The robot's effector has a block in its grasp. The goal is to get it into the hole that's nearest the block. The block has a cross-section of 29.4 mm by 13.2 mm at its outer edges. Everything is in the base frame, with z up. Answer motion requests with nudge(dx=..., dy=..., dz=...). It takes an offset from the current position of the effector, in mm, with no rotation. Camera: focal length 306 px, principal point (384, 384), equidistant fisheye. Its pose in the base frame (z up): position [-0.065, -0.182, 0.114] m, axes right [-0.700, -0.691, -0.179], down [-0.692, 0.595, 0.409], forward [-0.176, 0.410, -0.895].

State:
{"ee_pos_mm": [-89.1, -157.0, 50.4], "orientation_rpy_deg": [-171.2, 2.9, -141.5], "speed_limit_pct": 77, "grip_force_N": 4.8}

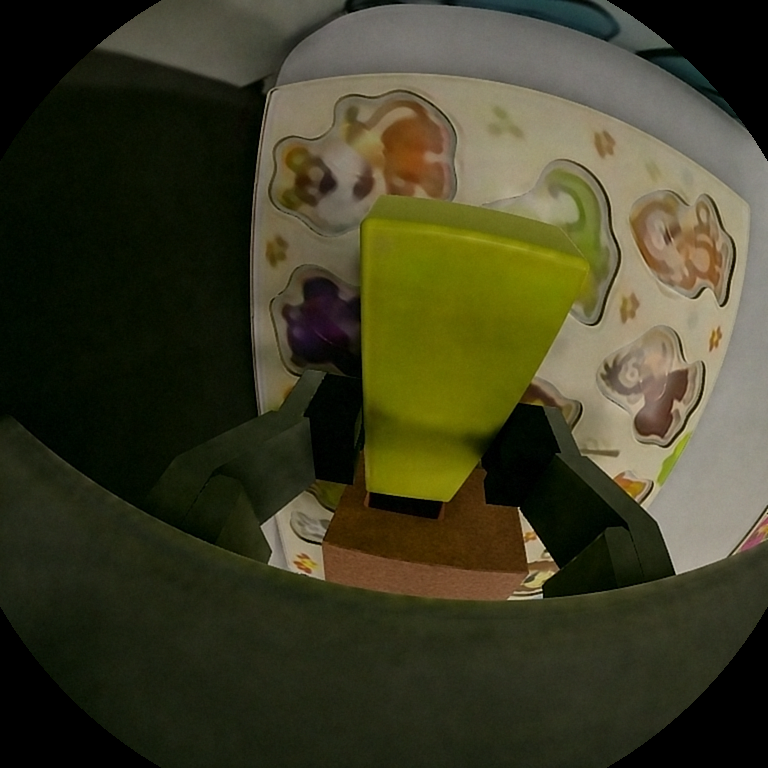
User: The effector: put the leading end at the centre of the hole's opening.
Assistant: nudge(dx=-7.6, dy=9.2, dz=-1.5)
